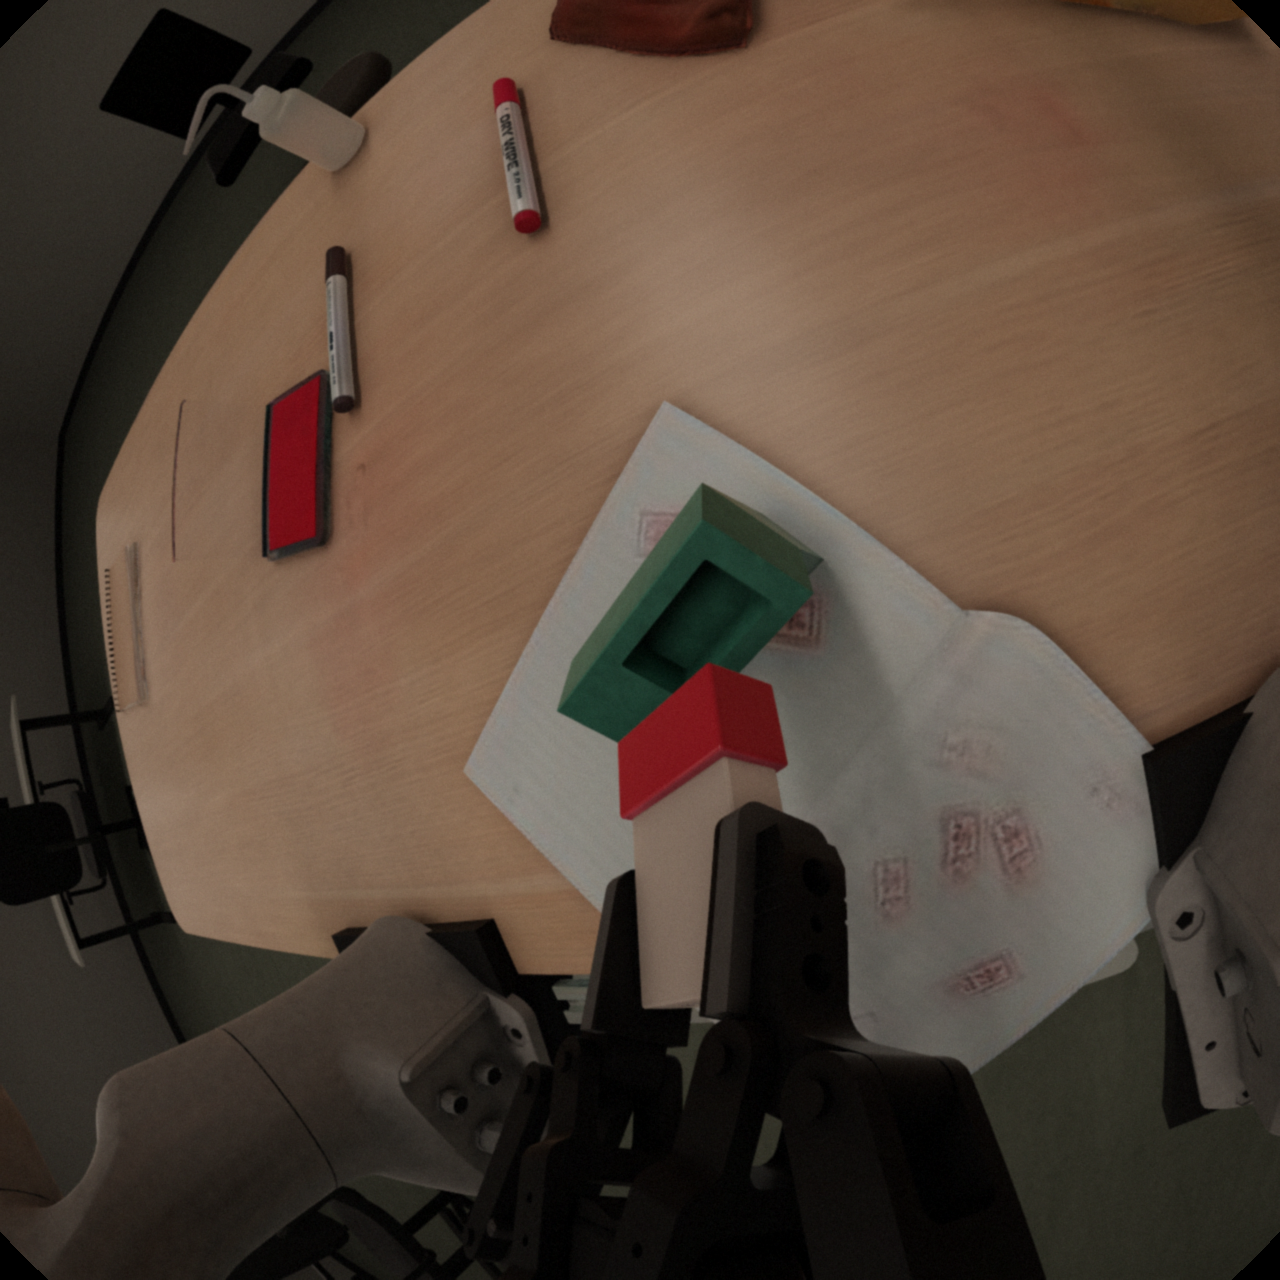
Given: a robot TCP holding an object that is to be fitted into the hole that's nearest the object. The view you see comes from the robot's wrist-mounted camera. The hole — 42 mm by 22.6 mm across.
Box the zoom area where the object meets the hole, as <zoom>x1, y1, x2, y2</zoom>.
<zoom>470, 420, 1050, 1000</zoom>
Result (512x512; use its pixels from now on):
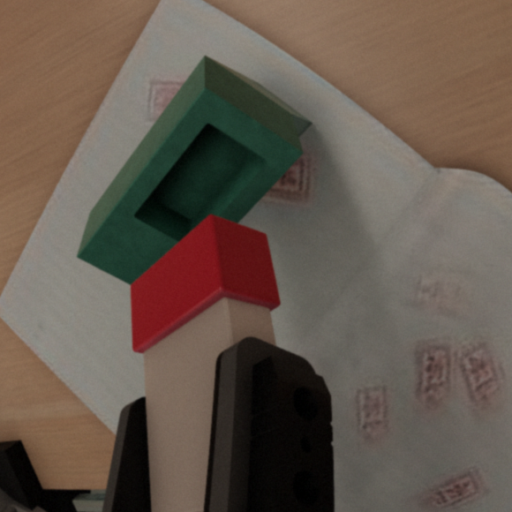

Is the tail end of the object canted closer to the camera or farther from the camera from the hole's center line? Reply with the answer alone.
Farther

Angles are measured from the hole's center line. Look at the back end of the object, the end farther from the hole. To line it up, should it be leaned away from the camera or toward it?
Toward it

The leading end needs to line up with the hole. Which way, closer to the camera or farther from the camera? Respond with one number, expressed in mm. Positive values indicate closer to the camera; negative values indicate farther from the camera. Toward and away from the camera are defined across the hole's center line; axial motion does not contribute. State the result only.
1

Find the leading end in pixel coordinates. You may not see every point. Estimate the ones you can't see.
(194, 260)

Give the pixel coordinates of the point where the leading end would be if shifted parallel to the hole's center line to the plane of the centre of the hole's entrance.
(197, 191)

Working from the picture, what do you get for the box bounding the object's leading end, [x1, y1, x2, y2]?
[129, 211, 267, 298]

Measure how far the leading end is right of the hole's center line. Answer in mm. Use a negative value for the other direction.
0

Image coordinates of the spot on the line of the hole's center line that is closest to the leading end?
(195, 258)

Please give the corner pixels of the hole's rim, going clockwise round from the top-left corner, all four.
(207, 122), (268, 161), (189, 247), (132, 216)

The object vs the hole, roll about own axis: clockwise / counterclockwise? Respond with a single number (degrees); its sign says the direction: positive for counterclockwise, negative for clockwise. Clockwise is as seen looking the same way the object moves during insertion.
0

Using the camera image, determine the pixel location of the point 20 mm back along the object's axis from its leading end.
(202, 328)

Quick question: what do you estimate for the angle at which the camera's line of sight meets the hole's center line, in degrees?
34

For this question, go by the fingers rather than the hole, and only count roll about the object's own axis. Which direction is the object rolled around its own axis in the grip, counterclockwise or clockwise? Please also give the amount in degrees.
1° clockwise

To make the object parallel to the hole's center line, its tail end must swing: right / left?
Left

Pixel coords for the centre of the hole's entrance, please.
(198, 189)

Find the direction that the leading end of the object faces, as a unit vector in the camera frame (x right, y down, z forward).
[-0.05, -0.77, 0.63]
